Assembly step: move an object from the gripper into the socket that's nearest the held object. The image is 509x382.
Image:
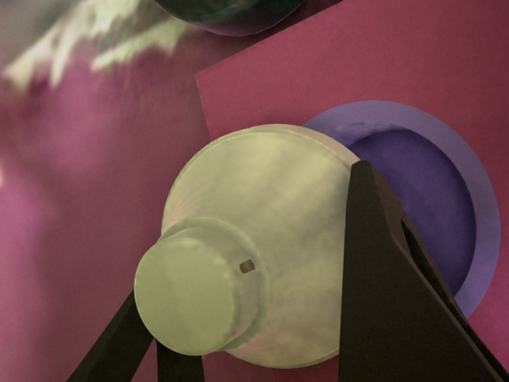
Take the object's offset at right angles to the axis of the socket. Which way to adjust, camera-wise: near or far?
Near.

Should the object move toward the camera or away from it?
toward

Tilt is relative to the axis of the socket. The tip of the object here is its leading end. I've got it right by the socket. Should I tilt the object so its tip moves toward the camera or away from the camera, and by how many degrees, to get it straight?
Tip toward the camera, 5°

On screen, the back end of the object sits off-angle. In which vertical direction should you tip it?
Up
